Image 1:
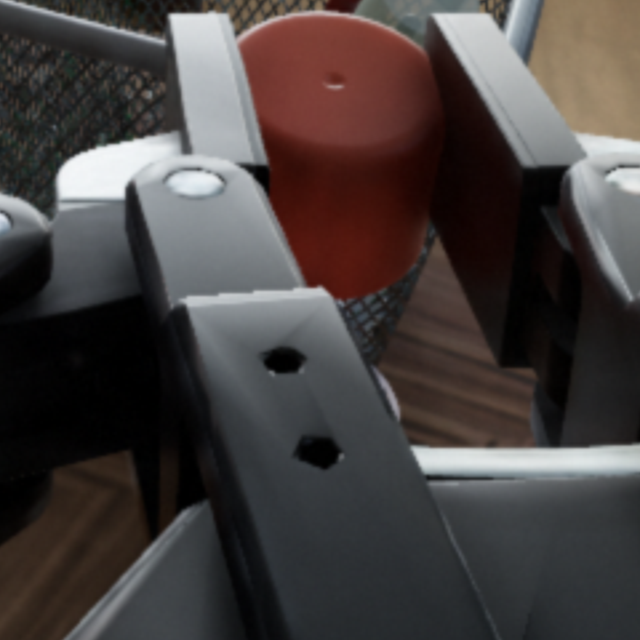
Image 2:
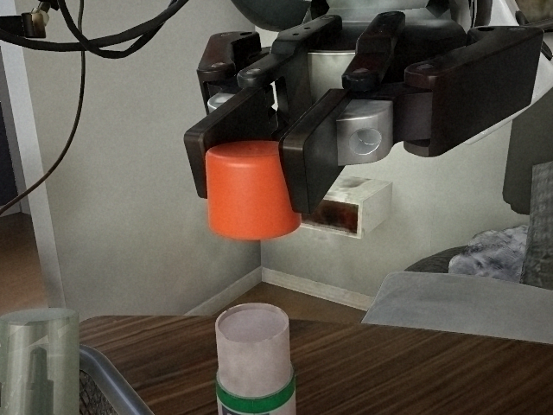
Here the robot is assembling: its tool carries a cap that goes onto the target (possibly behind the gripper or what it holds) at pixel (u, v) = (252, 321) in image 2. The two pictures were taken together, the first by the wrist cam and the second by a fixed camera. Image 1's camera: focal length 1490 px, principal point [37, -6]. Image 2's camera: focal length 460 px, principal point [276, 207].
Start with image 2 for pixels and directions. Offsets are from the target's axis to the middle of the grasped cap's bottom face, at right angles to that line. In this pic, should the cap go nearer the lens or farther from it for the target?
Farther

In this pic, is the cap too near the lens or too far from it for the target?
Too near

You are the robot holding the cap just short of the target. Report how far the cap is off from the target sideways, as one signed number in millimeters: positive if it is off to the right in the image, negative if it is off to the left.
+2.6 mm
